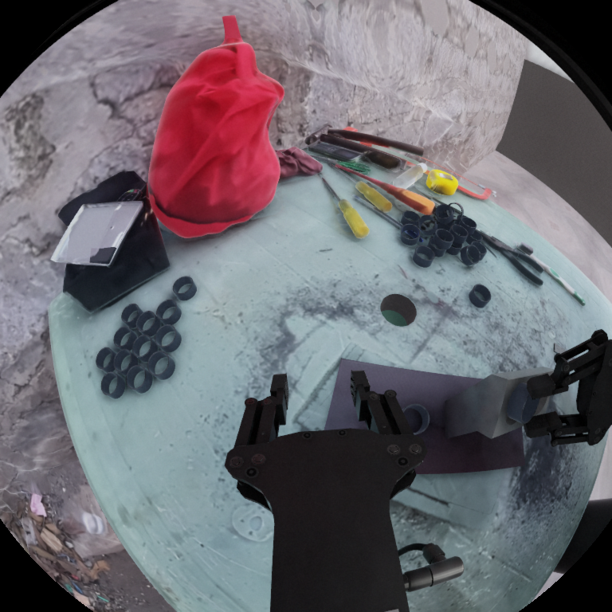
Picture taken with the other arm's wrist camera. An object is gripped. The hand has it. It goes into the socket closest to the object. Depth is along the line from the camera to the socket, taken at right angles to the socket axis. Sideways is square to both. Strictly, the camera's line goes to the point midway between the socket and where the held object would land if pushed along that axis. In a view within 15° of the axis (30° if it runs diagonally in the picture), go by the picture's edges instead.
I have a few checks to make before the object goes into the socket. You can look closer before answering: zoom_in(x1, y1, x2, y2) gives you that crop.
zoom_in(450, 320, 550, 420)
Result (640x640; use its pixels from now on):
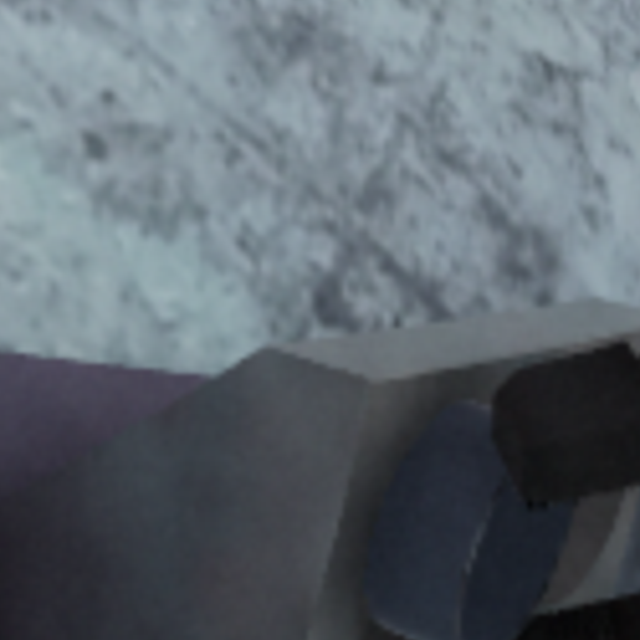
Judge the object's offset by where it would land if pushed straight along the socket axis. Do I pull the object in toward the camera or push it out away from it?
Push it out away from the camera, 4.2 mm.
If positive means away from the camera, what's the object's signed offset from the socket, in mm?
-4.2 mm
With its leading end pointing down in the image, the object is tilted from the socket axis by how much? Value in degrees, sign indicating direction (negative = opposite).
-0.5
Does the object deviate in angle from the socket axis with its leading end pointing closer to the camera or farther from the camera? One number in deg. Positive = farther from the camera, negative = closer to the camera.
-0.5
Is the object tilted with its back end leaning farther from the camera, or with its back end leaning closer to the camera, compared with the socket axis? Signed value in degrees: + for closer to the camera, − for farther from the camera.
-0.5
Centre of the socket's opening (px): x=430, y=552
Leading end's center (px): x=432, y=515
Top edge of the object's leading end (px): x=476, y=402
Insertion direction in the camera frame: [-0.19, -0.04, 0.98]
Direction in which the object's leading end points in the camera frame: [-0.19, -0.05, 0.98]
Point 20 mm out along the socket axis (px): x=550, y=600
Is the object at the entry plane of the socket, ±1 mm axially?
Yes
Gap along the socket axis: 0.3 mm
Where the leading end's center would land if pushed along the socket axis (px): x=430, y=514
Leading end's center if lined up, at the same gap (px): x=431, y=553
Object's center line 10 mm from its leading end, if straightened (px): x=493, y=538
